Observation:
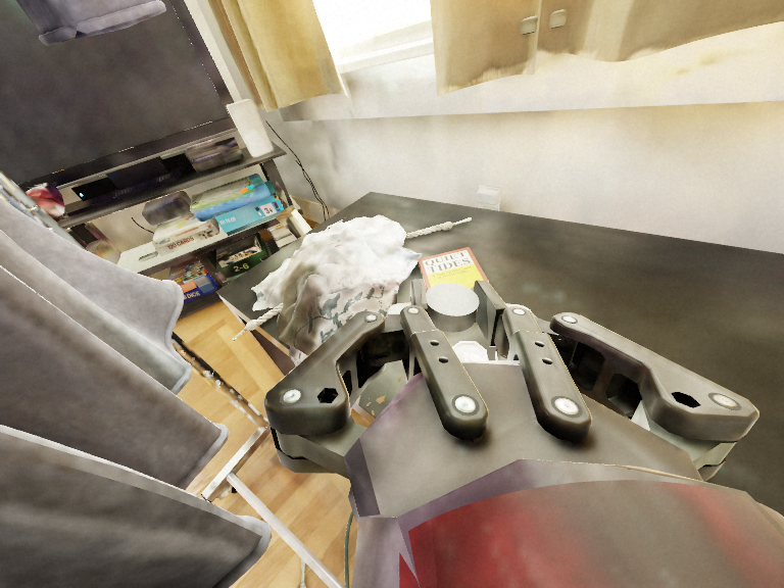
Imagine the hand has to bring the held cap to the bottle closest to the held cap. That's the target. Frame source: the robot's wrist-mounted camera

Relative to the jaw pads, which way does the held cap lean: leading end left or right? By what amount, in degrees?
0 degrees

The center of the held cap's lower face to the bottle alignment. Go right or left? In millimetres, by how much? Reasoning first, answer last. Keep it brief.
Leading end at (449, 314), bottle at (468, 355)
Gap along the axis ≈ 32.6 mm
Pushed straight on, it lands at (452, 348)
Its miss has a component of 15.5 px left
Scale that way ≈ 1.59 px/mm
Offset = 15.5 / 1.59 = 9.7 mm
So: right, 9.7 mm

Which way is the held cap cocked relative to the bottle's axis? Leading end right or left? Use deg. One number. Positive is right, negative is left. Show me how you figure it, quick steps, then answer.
Leading end at (449, 314)
10 mm back along its center line: (451, 300)
If it were straight, that would be at (448, 302)
The difference has a component of 3.2 px right
At about 1.82 px/mm, that's 3.2 / 1.82 = 1.8 mm
Its rear end leans asin(1.8 / 10) = 10° that way, so its leading end points left
So: -10

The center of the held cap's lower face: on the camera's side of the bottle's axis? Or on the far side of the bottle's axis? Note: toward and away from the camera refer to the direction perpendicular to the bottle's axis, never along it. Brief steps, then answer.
Leading end at (449, 314), bottle at (468, 355)
Gap along the axis ≈ 32.6 mm
Pushed straight on, it lands at (452, 348)
Its miss has a component of 7.7 px away from the camera
Scale that way ≈ 1.28 px/mm
Offset = 7.7 / 1.28 = 6.0 mm
So: far side

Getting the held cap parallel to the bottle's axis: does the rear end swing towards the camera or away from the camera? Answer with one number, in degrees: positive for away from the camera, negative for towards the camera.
-6

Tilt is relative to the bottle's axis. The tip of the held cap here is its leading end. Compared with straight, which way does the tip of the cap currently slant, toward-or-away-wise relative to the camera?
Toward the camera

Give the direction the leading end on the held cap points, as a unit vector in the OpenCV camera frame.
[0.01, 0.79, 0.61]
